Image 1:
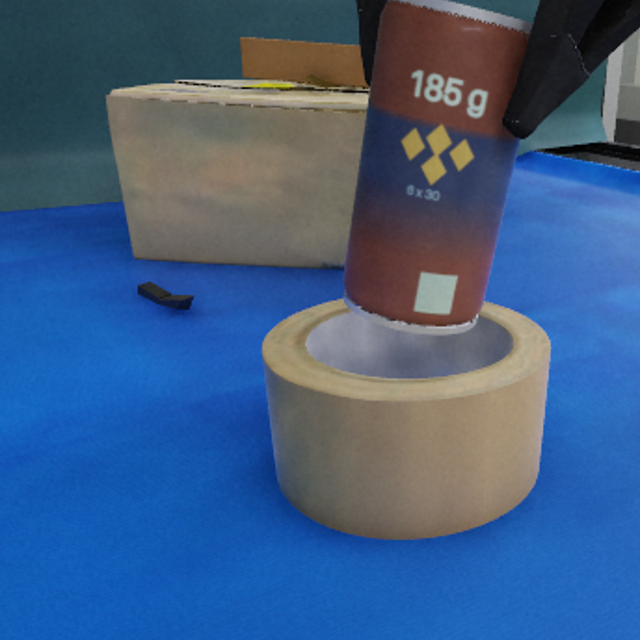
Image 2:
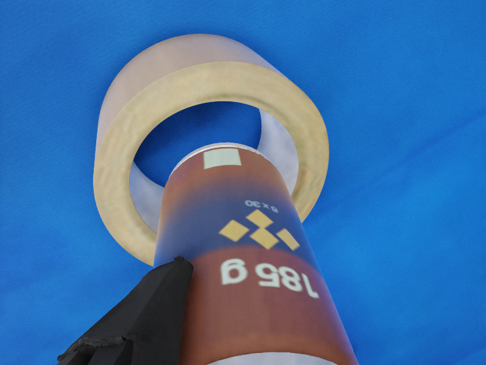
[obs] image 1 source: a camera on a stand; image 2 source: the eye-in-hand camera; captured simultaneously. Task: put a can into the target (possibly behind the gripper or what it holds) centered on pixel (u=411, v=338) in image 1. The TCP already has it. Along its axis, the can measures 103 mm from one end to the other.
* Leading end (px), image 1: (411, 307)
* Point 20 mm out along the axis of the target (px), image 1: (410, 287)
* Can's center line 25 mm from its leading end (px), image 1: (422, 243)
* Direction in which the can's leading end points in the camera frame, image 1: [-0.22, 0.89, 0.39]
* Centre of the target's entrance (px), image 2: (218, 180)
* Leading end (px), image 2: (224, 196)
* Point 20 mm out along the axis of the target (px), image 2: (229, 204)
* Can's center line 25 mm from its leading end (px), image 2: (229, 231)
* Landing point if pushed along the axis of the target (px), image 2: (218, 183)
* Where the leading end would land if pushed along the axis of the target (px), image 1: (411, 337)

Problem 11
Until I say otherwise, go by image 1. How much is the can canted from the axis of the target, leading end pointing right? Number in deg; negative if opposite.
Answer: -10

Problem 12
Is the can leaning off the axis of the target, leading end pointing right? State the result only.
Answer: No

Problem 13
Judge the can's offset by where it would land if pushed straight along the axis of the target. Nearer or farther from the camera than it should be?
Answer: farther

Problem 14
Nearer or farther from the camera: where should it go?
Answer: nearer
